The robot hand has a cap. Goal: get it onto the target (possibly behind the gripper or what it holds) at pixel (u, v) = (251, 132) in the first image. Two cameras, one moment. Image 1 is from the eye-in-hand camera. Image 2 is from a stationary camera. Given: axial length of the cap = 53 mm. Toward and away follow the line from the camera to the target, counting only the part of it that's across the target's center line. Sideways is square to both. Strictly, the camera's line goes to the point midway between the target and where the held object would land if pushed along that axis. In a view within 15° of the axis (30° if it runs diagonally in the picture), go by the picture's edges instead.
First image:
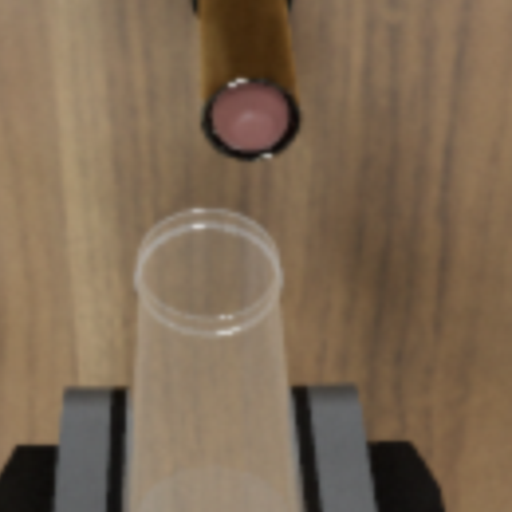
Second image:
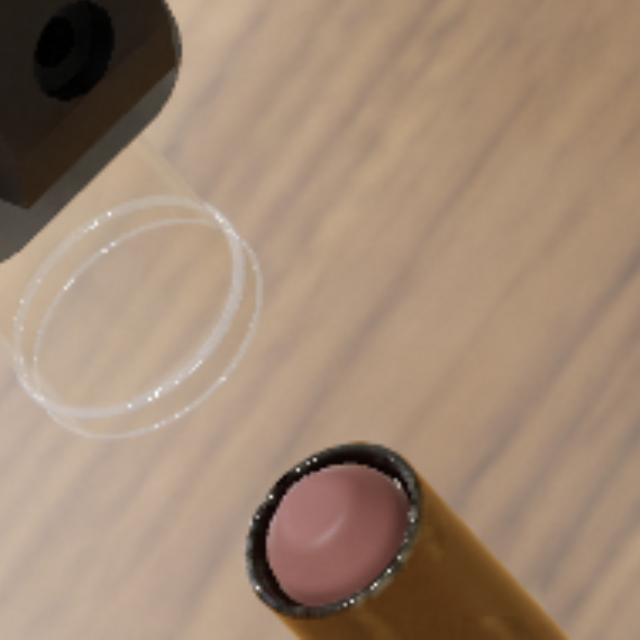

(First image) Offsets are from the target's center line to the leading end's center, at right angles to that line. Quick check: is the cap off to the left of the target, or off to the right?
It's off to the left.
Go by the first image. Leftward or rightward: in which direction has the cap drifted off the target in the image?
Leftward
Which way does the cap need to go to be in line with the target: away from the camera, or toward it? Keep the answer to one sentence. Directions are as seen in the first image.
It needs to go away from the camera.
